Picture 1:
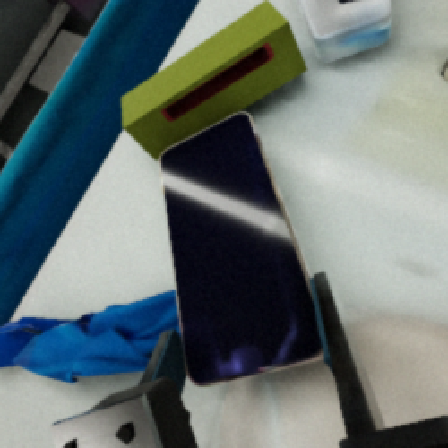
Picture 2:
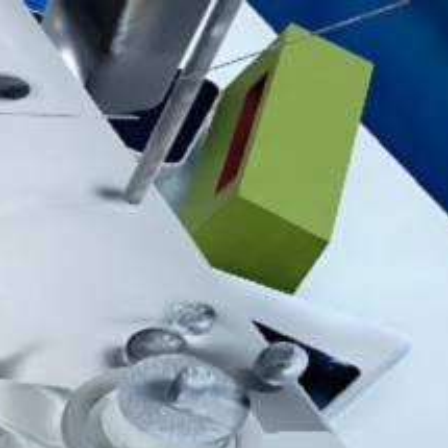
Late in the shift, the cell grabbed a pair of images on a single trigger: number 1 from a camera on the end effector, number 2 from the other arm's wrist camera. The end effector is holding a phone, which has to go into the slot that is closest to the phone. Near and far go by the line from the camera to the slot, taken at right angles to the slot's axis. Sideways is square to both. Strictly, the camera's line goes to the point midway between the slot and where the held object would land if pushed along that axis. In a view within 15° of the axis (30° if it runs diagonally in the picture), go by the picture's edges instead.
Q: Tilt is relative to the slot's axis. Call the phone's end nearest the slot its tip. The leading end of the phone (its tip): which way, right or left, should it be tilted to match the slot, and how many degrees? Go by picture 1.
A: Left, 4°
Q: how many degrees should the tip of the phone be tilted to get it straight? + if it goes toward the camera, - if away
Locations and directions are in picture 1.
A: -10°
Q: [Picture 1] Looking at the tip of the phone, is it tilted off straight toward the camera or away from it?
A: Toward
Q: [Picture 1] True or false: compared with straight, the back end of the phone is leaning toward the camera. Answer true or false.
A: false
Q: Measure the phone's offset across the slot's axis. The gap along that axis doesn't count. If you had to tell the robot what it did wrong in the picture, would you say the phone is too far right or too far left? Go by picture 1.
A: I'd say it's too far left.
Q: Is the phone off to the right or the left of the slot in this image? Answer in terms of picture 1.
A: The left
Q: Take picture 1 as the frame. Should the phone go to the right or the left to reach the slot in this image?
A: The right
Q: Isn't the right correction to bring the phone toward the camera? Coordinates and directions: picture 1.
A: Yes
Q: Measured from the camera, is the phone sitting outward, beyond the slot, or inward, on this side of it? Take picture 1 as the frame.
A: Outward
